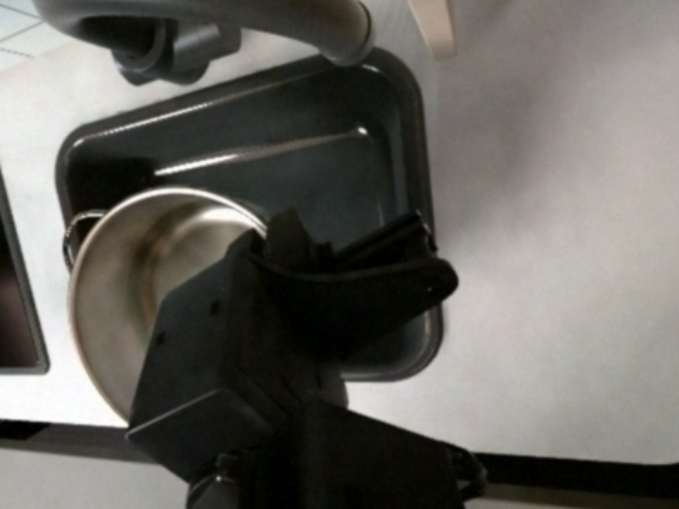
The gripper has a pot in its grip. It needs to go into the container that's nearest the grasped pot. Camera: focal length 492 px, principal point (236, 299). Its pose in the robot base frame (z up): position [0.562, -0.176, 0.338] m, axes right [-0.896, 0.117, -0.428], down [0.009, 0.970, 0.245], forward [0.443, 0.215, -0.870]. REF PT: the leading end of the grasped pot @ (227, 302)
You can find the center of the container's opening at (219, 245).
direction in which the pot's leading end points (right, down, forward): [0.37, -0.21, 0.90]
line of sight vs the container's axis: 29 deg
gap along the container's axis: 41.6 mm
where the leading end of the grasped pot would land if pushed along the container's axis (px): (258, 284)

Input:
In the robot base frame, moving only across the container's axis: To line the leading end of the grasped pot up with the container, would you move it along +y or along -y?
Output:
-y

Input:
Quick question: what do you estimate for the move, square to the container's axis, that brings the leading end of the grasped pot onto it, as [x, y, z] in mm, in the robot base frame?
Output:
[23.0, -25.0, 0.0]

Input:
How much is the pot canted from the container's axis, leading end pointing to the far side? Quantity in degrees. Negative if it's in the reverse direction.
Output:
4

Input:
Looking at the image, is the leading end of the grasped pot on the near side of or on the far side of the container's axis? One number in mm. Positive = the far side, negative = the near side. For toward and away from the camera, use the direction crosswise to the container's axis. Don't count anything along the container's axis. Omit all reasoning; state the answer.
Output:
-13.8

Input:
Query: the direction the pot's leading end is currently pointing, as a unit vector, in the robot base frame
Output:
[0.07, 0.03, -1.00]

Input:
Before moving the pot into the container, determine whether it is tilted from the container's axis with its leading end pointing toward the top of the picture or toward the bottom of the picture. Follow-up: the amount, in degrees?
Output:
0 deg

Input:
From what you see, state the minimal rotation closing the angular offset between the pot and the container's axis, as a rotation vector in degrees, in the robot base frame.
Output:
[-2, 4, 0]
